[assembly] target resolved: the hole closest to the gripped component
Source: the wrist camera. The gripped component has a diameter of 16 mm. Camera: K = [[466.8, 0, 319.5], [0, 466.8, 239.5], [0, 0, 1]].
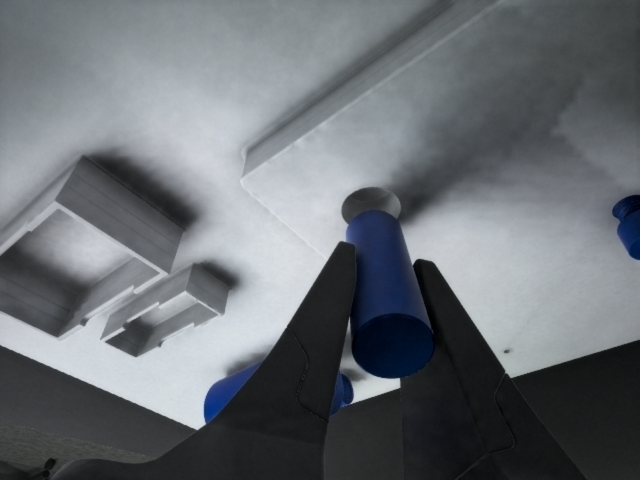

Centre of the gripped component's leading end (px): (373, 235)
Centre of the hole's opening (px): (371, 210)
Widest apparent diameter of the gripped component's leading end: 57 px
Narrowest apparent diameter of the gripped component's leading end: 50 px
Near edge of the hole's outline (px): (369, 187)
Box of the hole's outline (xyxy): [341, 187, 400, 231]
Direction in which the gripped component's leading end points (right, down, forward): [0.03, -0.45, 0.89]
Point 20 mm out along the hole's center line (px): (375, 262)
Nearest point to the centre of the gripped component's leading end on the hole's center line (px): (372, 225)
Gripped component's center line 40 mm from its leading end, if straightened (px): (384, 360)
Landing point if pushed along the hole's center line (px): (372, 220)

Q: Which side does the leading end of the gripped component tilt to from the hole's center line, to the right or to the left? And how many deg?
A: Left, 2°

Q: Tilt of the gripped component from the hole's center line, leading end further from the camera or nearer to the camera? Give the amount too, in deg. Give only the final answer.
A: Further, 18°

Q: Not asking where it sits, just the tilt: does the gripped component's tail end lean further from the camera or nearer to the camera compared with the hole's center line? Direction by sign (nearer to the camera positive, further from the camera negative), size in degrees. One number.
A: 18

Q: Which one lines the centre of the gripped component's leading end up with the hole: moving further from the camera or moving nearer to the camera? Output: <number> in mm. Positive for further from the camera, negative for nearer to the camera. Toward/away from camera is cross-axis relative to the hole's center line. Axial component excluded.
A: -4

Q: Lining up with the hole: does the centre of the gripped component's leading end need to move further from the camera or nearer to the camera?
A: Nearer
